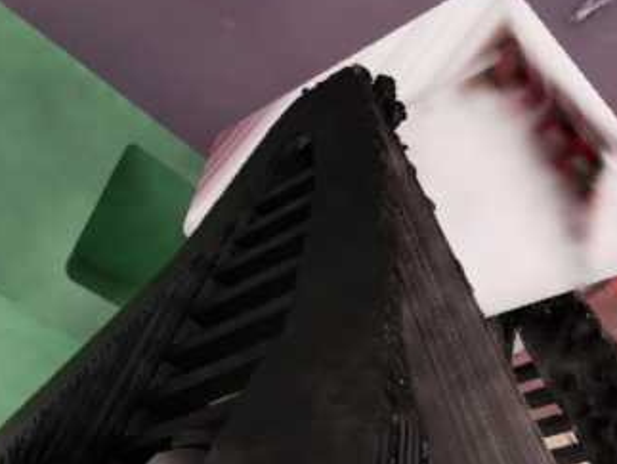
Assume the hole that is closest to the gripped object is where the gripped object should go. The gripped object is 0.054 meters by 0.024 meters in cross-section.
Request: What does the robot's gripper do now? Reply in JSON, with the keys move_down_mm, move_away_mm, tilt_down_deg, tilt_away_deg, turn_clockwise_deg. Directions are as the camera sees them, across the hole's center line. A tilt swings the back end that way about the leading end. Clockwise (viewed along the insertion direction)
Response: {"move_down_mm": 0.1, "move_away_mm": -16.2, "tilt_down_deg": -1, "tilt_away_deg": 3, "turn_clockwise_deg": 1}
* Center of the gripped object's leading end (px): (295, 248)
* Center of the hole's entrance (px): (224, 281)
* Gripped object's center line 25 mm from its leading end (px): (389, 206)
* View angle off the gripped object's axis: 49°
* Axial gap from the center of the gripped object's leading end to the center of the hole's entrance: 5 mm
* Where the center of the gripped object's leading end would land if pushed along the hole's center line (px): (277, 256)
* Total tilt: 3°
